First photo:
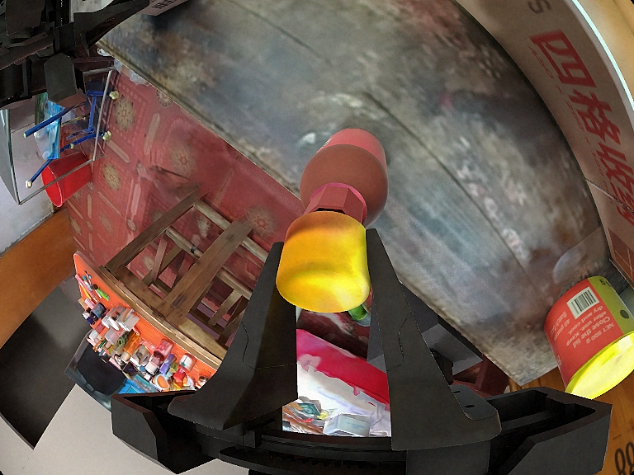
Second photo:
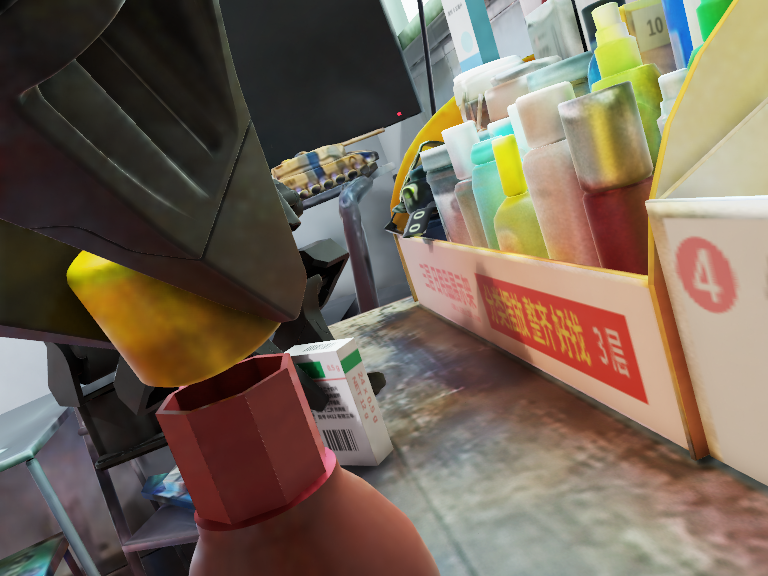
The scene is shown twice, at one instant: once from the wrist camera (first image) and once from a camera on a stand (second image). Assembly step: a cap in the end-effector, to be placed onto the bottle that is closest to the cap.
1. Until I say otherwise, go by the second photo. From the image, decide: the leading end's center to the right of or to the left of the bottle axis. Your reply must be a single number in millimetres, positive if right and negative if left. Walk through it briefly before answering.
Leading end at (220, 335), bottle at (225, 381)
Gap along the axis ≈ 9.0 mm
Pushed straight on, it lands at (236, 376)
Its miss has a component of 12.4 px right
Scale that way ≈ 5.1 px/mm
Offset = 12.4 / 5.1 = 2.4 mm
So: 2.4
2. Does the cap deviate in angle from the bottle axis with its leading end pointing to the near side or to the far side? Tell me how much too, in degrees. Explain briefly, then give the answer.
If it were straight, the cap would be seen about 80° from end-on
It's seen about 67° from end-on
Its back end leans 80 - 67 = 13° to the near side, so its leading end points to the far side
So: 13° to the far side
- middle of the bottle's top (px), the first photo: (329, 232)
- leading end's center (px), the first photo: (327, 238)
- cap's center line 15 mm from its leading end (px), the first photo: (325, 267)
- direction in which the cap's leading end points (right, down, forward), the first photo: [0.10, -0.73, 0.68]
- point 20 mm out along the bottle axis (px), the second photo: (188, 289)
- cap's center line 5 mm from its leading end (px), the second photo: (207, 316)
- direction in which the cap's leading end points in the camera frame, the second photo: [0.39, 0.81, 0.44]
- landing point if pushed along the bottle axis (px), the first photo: (331, 228)
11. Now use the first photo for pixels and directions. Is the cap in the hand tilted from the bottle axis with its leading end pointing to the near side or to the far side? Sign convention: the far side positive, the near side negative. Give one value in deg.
-14
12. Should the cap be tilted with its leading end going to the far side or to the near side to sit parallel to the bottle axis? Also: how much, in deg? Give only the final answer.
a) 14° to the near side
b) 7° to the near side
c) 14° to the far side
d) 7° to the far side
c
